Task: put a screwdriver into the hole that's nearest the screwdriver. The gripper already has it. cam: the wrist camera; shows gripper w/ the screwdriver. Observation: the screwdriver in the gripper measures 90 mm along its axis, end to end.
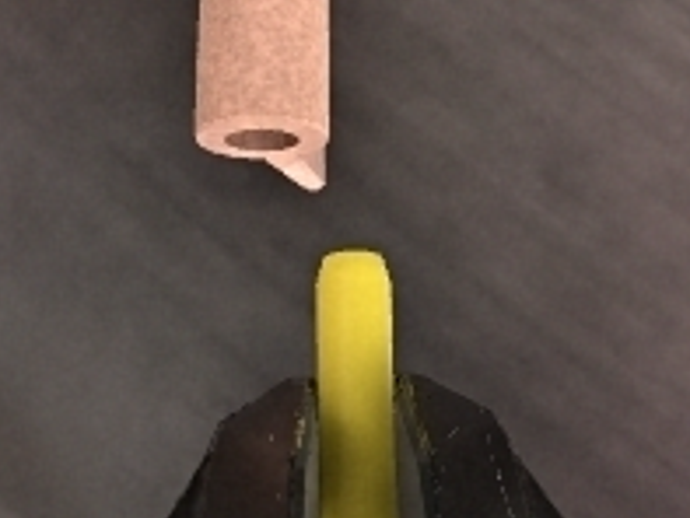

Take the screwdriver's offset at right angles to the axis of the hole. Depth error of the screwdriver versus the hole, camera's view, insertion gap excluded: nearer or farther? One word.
nearer
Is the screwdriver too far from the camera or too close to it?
Too close to the camera, by 4.1 mm.
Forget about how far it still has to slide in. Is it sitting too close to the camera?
Yes
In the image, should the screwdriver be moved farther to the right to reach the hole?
No
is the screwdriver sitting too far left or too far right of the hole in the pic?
too far right
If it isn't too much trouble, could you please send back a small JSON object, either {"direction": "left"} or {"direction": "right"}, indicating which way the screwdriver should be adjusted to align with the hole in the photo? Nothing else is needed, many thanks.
{"direction": "left"}
